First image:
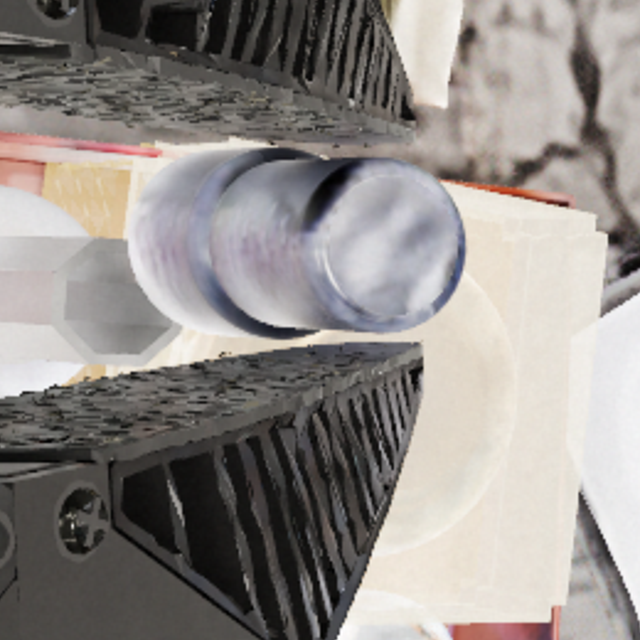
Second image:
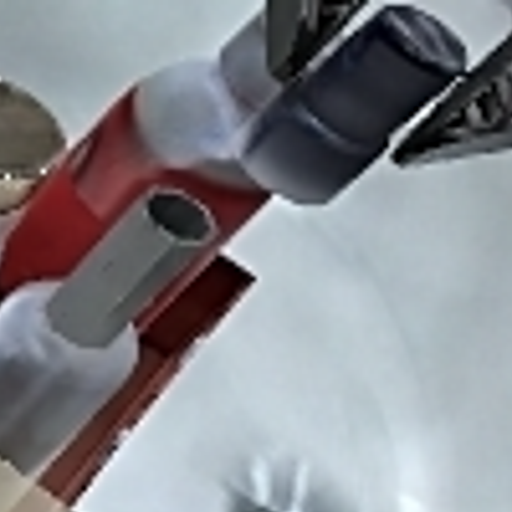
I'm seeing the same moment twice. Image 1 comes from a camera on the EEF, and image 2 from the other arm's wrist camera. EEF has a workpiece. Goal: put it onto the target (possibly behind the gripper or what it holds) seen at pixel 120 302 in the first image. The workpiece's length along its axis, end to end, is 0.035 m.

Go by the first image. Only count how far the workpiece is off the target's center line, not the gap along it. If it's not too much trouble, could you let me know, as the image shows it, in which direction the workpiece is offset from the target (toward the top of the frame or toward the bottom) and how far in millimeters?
Toward the top of the frame, 7.3 mm
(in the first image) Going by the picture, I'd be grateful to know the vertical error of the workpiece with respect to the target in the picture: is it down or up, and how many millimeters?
Up, 7.3 mm
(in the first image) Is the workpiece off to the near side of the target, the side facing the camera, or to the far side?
far
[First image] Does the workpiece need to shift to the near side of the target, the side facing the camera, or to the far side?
near
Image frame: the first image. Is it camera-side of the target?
No.
